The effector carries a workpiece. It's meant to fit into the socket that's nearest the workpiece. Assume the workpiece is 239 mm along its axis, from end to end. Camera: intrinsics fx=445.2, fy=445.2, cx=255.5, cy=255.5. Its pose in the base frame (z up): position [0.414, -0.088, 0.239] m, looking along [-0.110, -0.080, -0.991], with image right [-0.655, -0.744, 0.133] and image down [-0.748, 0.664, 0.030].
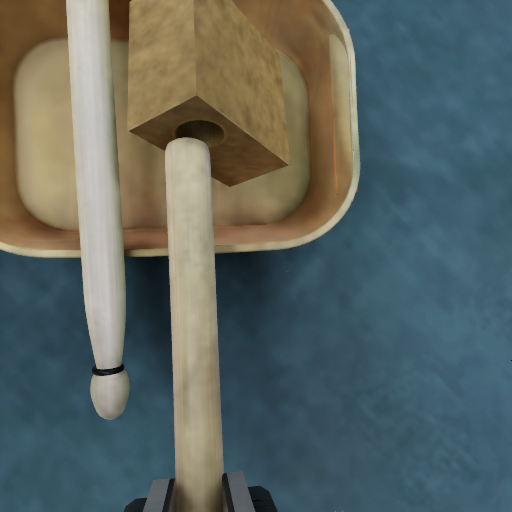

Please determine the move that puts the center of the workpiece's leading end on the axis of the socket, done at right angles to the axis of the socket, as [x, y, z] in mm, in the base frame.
[-3.0, -3.4, -0.3]

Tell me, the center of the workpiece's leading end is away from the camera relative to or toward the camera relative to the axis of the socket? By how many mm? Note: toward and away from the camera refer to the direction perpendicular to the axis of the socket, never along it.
0 mm

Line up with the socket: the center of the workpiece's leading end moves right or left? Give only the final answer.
Right

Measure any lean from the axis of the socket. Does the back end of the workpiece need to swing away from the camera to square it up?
No

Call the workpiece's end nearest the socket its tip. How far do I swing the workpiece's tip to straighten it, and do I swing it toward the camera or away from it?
8°, away from the camera

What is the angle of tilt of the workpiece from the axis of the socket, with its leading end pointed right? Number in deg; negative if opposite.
0

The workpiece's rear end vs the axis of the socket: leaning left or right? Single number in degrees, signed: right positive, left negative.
0

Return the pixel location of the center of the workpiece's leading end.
(187, 142)

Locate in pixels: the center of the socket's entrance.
(199, 134)

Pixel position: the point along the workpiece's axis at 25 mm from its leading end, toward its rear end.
(189, 212)

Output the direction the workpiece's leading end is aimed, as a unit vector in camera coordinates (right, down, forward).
[-0.05, -0.99, 0.16]

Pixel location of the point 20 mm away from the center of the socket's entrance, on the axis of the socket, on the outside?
(201, 186)

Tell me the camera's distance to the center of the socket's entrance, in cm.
16.4 cm

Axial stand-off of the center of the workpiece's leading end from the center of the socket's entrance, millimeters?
3 mm

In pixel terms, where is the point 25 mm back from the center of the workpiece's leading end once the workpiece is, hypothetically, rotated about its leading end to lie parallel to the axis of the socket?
(188, 208)
